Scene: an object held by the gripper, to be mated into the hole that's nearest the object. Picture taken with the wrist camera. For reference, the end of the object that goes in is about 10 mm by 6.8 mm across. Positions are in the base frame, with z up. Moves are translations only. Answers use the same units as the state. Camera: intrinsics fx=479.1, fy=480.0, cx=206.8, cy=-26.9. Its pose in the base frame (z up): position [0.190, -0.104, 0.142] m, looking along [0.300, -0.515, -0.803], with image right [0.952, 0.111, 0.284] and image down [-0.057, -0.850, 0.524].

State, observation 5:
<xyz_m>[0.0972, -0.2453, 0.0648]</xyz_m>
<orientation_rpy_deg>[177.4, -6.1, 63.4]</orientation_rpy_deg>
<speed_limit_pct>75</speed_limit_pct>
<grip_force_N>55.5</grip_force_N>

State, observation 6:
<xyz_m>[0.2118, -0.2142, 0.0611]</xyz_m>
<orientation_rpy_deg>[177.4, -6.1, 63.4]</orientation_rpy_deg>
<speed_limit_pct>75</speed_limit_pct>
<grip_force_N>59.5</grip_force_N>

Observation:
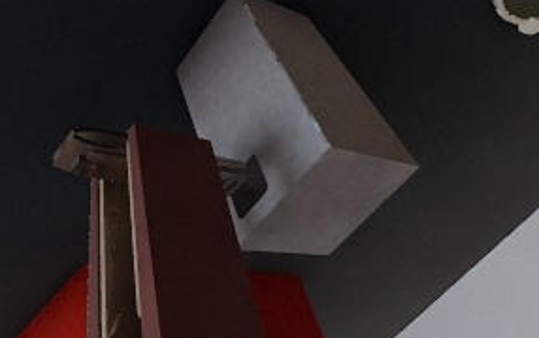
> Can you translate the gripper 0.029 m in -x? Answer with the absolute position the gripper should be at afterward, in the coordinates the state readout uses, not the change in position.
[0.1828, -0.2142, 0.0611]

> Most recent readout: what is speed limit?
75%

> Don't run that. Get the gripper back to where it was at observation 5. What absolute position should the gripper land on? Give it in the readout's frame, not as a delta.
[0.0972, -0.2453, 0.0648]
